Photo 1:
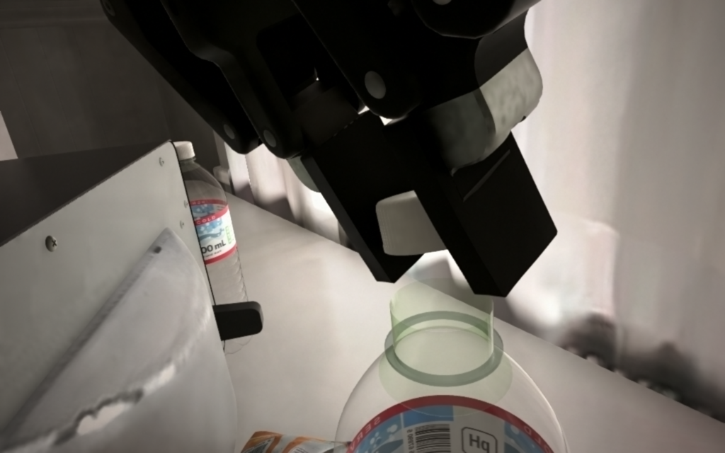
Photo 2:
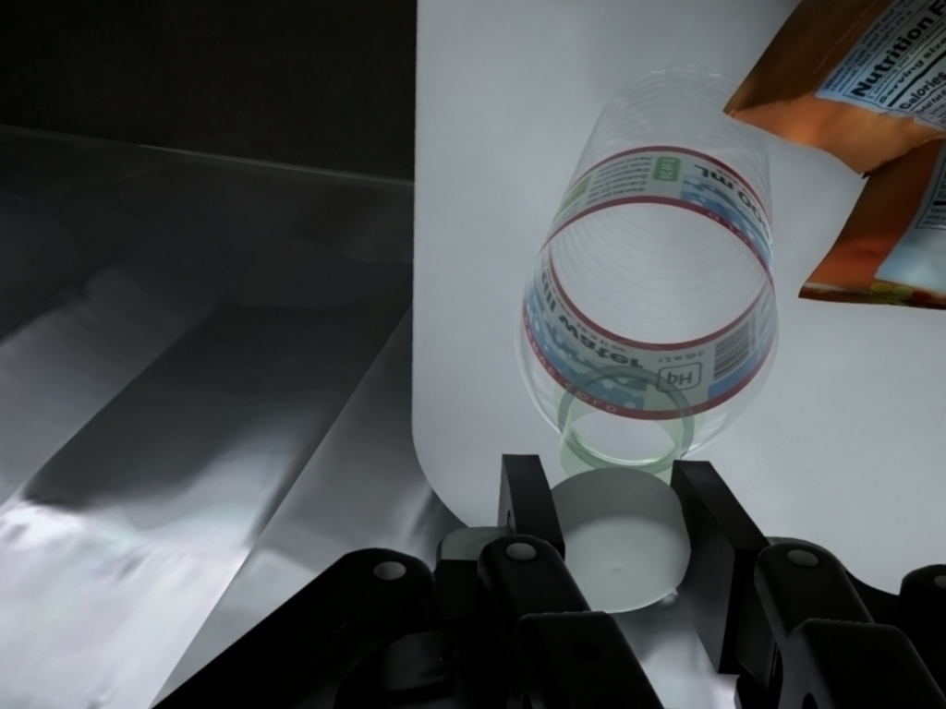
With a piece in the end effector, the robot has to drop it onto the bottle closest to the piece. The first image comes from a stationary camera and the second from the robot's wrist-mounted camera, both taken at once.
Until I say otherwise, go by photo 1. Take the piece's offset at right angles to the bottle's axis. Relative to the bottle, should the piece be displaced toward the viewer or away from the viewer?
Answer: Toward the viewer
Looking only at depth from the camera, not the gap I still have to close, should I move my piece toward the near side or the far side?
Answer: Toward the near side.
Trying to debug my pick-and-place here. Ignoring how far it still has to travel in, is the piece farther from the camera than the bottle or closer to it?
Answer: Farther
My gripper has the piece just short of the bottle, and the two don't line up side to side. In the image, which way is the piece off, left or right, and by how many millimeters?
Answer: Right, 1.3 mm
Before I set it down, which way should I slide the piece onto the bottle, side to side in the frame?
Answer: Left
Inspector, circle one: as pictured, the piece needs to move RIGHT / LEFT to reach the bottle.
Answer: Left
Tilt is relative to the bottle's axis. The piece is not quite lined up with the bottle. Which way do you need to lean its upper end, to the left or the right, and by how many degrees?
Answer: To the right, 9.7°
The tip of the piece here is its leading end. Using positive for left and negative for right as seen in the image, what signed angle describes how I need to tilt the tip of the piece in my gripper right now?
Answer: 9.7°
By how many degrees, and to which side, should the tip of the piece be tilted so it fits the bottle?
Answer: 9.7° to the left
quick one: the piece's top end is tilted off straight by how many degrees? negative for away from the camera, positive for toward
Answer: -13.3°
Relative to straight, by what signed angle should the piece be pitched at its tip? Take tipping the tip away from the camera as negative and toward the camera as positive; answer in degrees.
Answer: -13.3°
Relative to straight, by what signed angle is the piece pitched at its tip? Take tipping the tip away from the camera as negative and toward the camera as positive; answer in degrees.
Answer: +13.3°
